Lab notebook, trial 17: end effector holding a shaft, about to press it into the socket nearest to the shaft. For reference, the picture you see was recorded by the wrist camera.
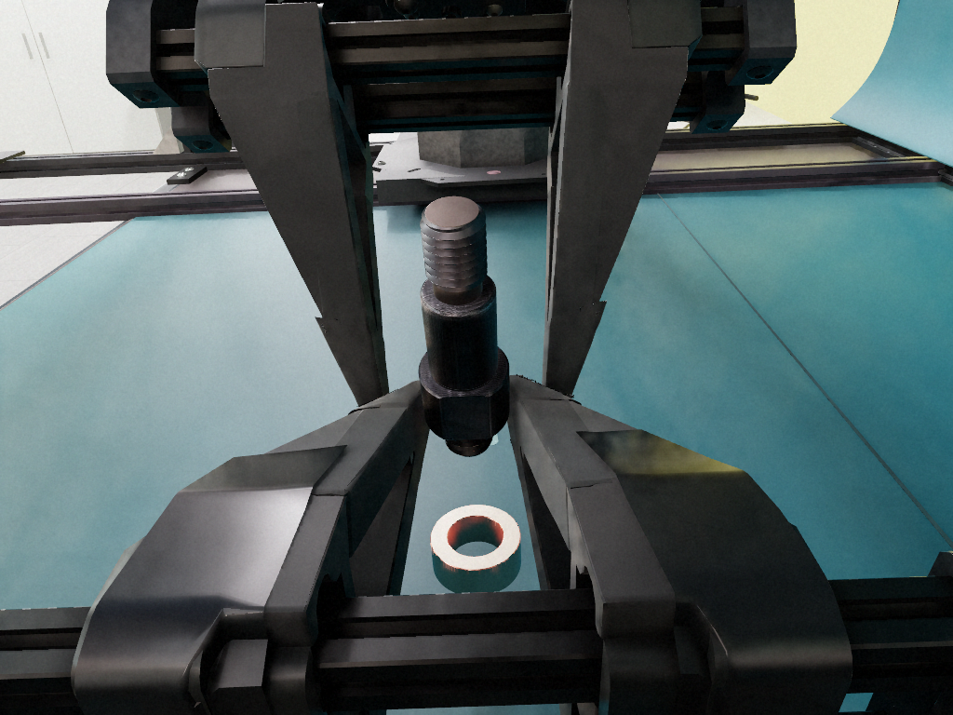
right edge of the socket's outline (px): [503, 533]
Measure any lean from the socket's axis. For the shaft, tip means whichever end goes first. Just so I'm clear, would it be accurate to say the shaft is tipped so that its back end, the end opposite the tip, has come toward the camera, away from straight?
Yes
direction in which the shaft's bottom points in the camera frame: [0.04, 0.70, 0.72]
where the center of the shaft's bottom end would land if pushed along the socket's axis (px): [474, 541]
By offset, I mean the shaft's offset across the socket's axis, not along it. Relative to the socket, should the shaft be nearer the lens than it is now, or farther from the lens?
Farther
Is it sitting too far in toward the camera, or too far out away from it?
Too far in toward the camera
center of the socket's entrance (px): [475, 535]
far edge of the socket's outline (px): [474, 515]
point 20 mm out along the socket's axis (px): [471, 478]
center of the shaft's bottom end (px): [468, 440]
